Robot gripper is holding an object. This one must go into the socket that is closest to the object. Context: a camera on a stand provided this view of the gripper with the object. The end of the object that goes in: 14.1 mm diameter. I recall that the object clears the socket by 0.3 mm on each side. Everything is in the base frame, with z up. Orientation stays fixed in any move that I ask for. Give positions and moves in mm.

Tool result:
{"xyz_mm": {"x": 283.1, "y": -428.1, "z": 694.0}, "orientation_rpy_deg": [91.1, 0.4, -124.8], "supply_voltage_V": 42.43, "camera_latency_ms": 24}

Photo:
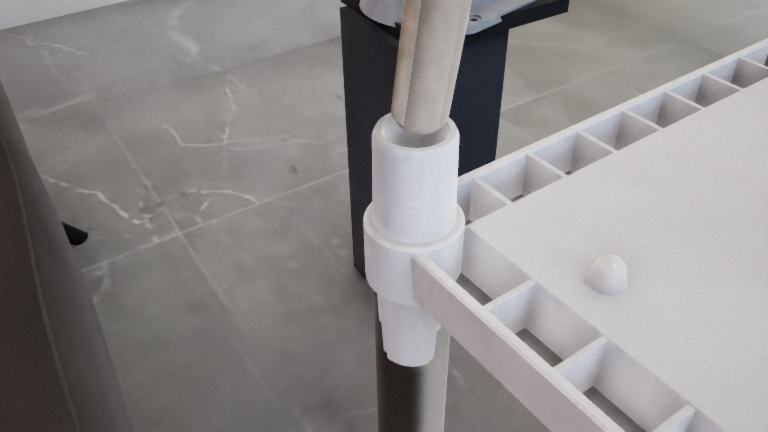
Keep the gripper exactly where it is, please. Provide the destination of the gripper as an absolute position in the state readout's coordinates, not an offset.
{"x": 283.1, "y": -428.1, "z": 694.0}
